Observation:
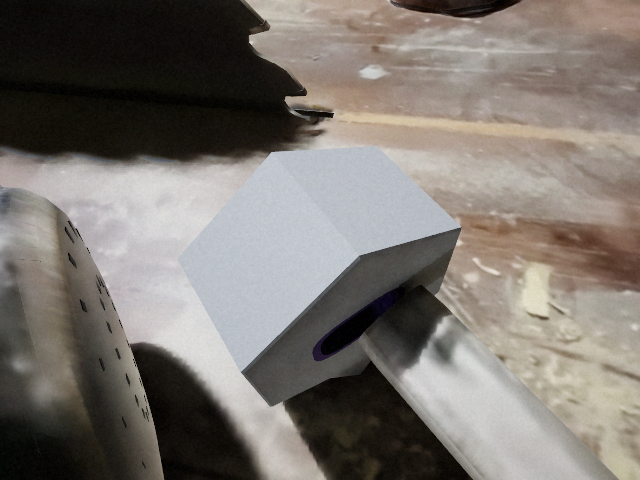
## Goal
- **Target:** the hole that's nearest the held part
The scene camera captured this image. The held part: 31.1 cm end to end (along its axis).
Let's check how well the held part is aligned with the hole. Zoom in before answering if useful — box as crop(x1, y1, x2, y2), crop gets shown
crop(260, 170, 570, 480)
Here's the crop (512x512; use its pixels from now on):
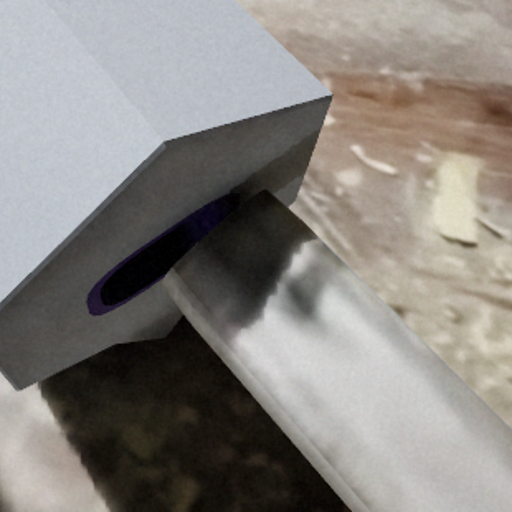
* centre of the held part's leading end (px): (211, 235)
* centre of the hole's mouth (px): (165, 255)
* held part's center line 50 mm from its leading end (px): (435, 472)
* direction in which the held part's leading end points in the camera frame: [-0.64, -0.68, 0.35]
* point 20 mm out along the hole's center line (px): (236, 347)
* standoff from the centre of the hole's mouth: 2 mm
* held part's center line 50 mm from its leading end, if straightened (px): (424, 495)
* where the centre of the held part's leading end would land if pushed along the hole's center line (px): (203, 225)

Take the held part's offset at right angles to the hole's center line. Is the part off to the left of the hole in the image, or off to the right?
It's off to the right.

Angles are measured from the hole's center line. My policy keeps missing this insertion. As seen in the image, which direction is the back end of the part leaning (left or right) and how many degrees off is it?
Right, 4.4 degrees

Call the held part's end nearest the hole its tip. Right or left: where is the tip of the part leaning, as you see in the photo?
left

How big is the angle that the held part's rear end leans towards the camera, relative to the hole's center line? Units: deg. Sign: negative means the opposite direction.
-7.9

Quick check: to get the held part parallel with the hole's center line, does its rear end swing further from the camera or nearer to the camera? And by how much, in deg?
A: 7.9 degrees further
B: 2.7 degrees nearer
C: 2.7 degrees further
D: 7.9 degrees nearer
D
